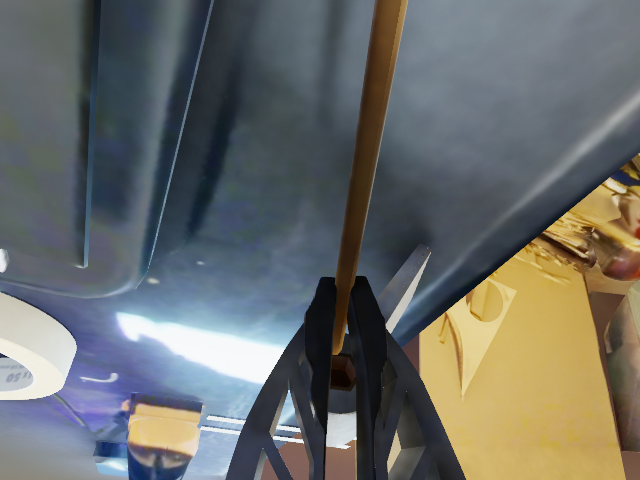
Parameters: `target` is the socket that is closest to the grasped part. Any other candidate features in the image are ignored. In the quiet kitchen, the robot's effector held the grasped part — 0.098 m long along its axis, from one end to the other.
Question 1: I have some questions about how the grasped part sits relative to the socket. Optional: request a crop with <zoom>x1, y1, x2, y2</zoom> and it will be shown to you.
<zoom>280, 290, 410, 420</zoom>
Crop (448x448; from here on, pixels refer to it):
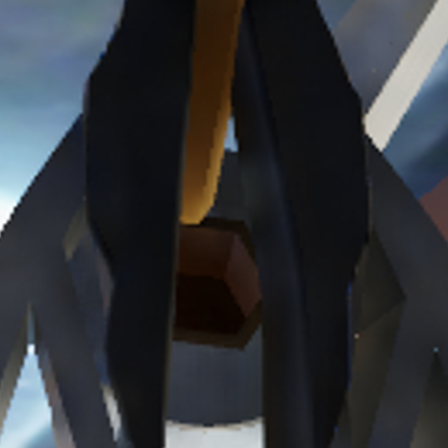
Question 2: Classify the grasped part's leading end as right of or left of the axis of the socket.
Left
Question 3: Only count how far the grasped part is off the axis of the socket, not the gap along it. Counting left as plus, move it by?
-3 mm
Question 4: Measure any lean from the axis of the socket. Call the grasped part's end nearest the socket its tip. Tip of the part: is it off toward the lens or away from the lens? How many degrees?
Toward the lens, 7°
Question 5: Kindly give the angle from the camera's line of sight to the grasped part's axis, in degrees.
32
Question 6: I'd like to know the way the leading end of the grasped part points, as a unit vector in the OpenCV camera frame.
[-0.07, 0.69, 0.72]
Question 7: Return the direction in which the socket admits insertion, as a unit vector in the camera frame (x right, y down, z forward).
[-0.05, 0.60, 0.80]
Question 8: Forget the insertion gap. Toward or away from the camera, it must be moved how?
Toward the camera
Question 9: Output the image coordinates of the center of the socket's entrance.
[203, 278]
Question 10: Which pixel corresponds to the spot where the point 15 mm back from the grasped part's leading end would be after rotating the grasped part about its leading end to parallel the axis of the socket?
[200, 120]
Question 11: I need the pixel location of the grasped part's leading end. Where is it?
[185, 200]
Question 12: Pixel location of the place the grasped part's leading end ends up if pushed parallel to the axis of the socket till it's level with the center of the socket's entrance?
[182, 214]
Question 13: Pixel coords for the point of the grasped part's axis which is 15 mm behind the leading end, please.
[202, 100]
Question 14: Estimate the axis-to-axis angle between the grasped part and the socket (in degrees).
7
